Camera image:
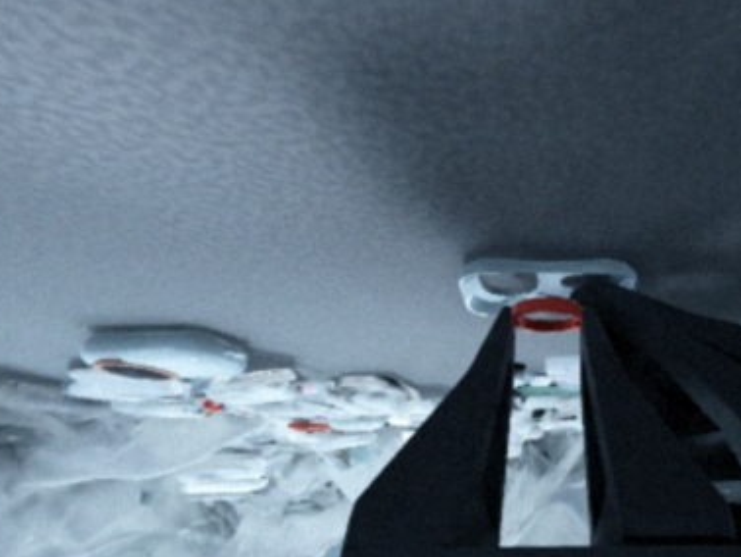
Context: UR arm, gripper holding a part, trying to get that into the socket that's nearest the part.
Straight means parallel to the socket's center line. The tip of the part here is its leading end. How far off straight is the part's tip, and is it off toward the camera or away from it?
6°, toward the camera

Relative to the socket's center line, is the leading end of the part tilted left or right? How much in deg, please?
right, 1°
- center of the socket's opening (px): (548, 296)
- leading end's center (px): (547, 310)
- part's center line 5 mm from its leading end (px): (547, 326)
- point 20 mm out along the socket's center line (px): (548, 357)
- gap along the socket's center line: 5.5 mm
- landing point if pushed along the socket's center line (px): (547, 293)
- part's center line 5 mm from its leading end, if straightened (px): (547, 325)
